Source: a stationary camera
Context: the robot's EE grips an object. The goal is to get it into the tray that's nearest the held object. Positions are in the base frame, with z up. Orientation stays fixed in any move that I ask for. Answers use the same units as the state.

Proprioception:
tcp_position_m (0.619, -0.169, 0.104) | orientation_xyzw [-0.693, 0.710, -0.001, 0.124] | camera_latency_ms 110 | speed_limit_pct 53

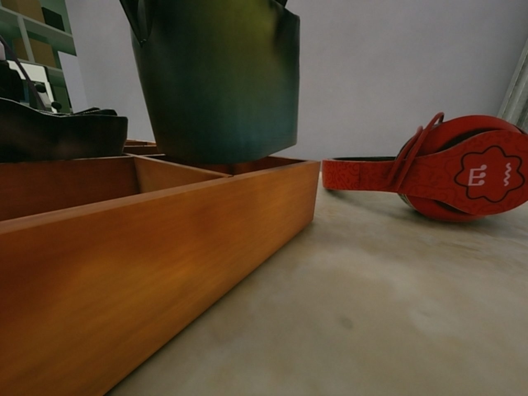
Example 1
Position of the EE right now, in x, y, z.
(0.619, -0.169, 0.104)
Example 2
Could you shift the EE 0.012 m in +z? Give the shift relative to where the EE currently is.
(0.000, 0.000, 0.012)
